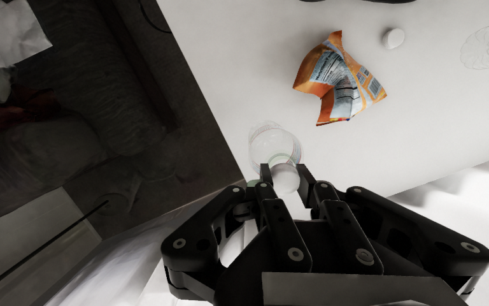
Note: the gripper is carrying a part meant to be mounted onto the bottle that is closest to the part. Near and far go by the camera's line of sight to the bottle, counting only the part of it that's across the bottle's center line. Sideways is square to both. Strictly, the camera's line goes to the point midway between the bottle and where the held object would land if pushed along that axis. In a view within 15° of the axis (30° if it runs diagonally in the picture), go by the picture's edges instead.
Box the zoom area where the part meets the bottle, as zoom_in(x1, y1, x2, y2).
zoom_in(230, 110, 330, 210)
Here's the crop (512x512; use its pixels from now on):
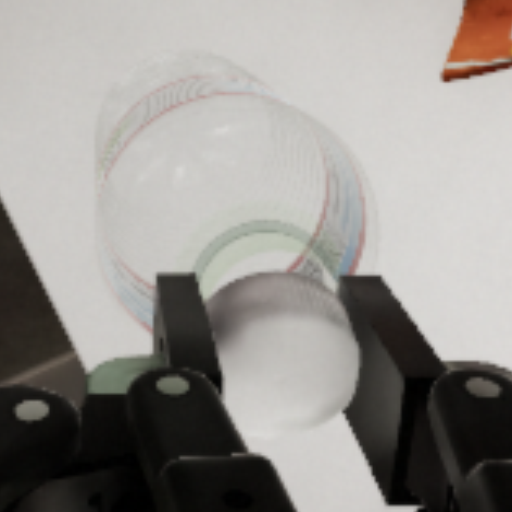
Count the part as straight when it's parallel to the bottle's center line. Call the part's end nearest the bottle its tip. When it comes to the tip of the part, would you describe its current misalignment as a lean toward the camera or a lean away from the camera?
Toward
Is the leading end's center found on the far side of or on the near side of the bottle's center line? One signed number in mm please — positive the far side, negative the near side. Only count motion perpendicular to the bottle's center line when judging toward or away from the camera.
1.7
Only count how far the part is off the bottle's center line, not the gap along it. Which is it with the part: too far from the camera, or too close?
Too far from the camera, 1.7 mm.
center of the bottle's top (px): (263, 295)
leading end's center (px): (268, 337)
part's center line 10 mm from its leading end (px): (279, 375)
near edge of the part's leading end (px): (238, 278)
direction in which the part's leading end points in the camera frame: [0.01, -0.50, 0.86]
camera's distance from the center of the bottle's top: 17.8 cm
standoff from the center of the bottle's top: 14.0 mm
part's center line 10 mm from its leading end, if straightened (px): (279, 361)
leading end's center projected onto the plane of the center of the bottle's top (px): (255, 308)
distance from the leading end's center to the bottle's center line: 2.9 mm
